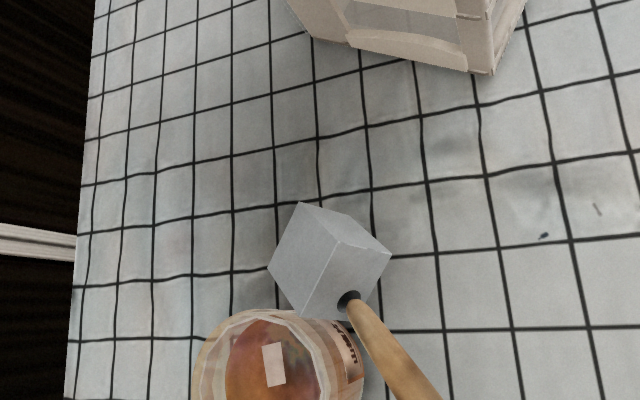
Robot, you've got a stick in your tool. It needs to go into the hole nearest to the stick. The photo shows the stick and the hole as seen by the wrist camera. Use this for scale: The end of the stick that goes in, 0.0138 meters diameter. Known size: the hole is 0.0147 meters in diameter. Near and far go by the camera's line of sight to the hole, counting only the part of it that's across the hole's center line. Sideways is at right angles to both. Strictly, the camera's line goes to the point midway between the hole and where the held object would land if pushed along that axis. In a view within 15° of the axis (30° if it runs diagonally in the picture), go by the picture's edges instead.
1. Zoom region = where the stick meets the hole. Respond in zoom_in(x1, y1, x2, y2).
zoom_in(320, 250, 430, 360)
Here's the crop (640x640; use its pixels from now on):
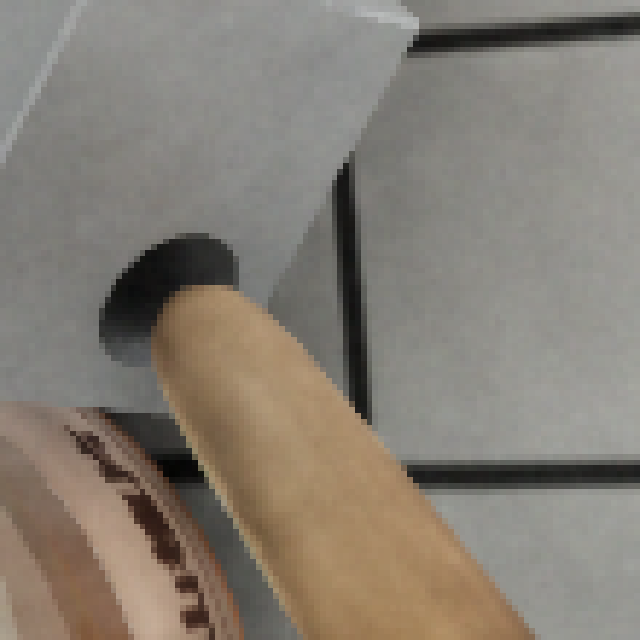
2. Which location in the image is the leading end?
(189, 315)
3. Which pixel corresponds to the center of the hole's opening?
(169, 301)
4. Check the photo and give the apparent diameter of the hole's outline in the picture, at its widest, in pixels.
162
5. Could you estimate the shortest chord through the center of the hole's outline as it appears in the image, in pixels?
103
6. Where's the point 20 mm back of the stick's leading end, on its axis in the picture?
(282, 448)
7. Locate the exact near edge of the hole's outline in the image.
(135, 260)
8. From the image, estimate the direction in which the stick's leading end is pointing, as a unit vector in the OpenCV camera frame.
[-0.32, -0.34, 0.88]
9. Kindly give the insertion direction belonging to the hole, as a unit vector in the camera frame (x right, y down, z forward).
[-0.46, -0.43, 0.78]
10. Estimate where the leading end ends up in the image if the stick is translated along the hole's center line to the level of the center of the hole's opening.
(171, 293)
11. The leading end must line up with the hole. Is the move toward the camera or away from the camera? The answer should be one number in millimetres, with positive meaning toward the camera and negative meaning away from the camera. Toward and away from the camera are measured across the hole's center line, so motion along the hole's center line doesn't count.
-0.6
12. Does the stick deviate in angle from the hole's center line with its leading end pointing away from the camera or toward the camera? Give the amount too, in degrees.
11° away
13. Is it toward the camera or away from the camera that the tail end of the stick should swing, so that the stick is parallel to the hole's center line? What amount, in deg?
11° away
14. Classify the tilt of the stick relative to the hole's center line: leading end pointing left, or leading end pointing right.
right
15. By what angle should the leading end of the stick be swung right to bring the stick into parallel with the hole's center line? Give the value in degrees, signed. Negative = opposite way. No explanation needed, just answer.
-3
